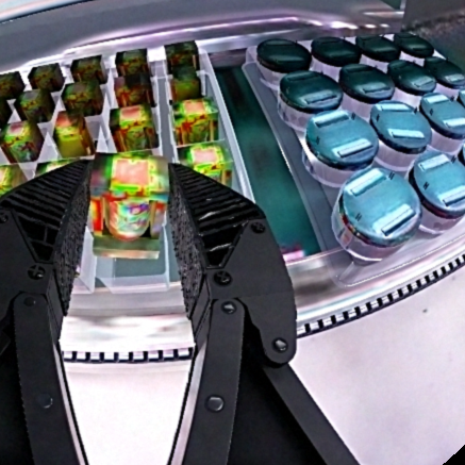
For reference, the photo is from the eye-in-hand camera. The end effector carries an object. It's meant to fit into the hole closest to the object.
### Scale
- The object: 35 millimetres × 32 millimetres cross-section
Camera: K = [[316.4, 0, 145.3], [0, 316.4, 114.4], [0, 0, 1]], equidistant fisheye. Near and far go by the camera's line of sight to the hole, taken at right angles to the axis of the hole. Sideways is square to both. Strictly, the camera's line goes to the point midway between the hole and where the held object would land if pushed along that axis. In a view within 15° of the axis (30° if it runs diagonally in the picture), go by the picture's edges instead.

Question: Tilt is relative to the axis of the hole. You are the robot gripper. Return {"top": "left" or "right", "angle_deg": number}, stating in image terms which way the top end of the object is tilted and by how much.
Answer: {"top": "right", "angle_deg": 13}
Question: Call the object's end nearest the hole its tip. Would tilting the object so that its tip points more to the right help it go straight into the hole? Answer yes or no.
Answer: yes
